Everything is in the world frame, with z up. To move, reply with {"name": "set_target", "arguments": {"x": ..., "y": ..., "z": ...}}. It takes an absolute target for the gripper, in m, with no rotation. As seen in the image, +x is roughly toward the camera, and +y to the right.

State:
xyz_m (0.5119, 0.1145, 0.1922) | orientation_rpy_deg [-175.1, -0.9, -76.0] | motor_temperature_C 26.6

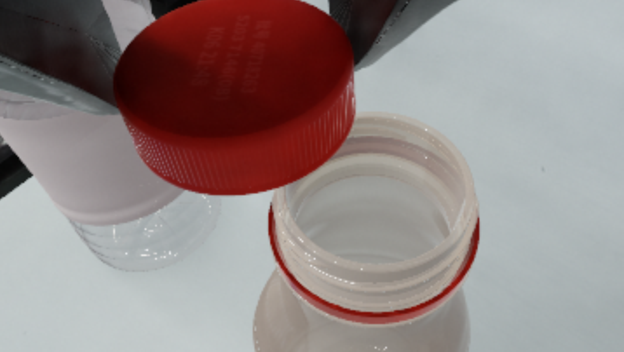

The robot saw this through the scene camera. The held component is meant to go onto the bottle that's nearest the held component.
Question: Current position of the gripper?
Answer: (0.5119, 0.1145, 0.1922)
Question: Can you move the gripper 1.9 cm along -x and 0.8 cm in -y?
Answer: {"name": "set_target", "arguments": {"x": 0.4929, "y": 0.1065, "z": 0.1922}}
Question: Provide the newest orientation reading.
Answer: [-175.1, -0.9, -76.0]
